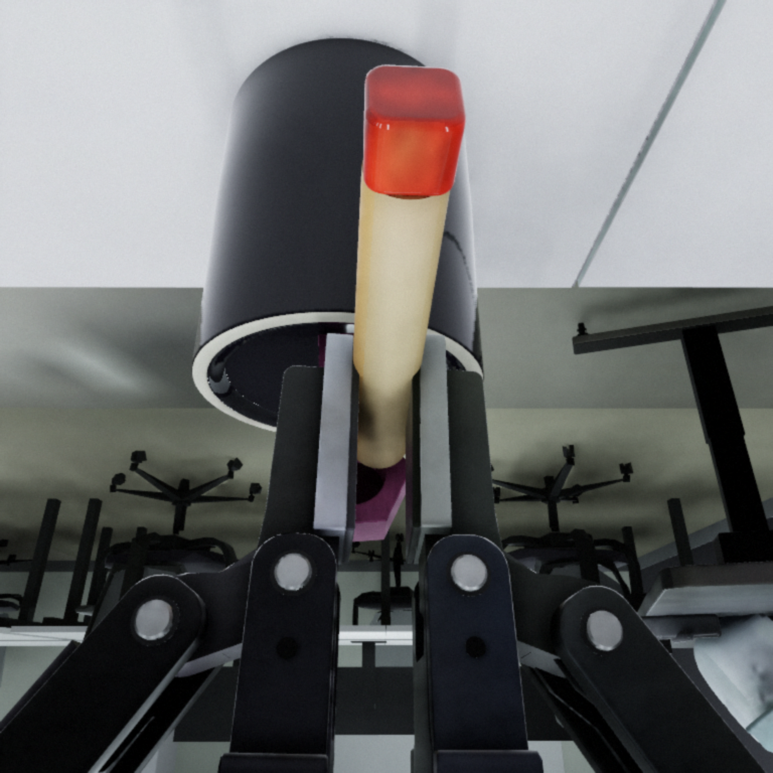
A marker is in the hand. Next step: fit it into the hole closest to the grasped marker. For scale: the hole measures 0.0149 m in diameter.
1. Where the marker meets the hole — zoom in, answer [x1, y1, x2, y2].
[270, 310, 510, 550]
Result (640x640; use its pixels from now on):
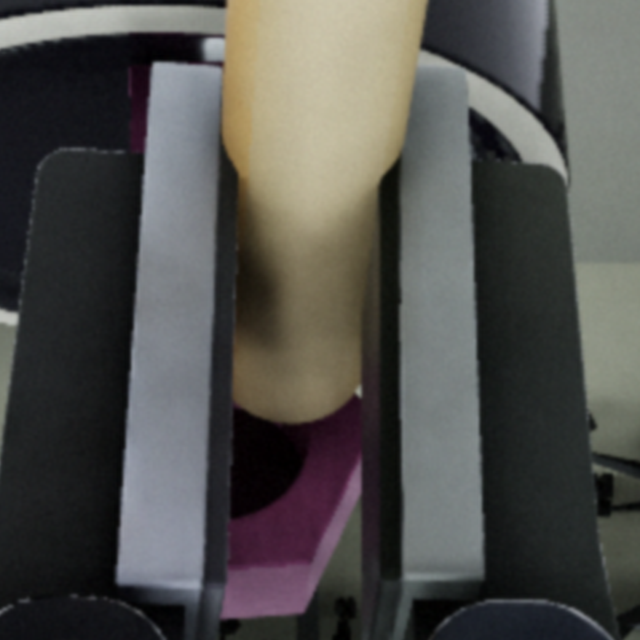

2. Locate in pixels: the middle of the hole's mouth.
(220, 430)

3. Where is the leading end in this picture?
(290, 351)

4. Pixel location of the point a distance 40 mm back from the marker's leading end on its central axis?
(319, 71)

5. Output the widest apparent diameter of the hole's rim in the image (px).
181 px

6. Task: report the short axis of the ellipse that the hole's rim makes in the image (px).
173 px

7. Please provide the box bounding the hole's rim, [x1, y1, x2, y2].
[130, 345, 310, 520]

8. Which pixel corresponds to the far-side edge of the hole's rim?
(221, 345)

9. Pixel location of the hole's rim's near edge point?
(220, 520)

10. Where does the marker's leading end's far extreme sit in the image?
(288, 282)

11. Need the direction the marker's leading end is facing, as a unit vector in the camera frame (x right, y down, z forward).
[-0.06, 0.52, 0.86]

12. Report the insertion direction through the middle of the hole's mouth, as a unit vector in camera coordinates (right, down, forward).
[-0.03, 0.43, 0.90]

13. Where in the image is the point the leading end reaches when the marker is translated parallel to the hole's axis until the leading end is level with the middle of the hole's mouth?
(289, 355)

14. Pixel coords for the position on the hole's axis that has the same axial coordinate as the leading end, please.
(220, 426)

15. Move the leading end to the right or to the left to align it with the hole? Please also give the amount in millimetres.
left, 6 mm

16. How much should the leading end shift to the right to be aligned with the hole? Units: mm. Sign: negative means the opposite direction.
-6

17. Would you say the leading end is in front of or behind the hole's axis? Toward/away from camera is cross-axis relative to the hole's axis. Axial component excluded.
behind

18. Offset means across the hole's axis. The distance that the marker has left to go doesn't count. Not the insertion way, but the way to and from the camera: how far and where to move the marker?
7 mm closer to the camera

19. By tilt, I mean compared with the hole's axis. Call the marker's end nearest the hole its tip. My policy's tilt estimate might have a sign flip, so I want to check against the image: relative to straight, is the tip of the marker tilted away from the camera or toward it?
The tip is tilted toward the camera.
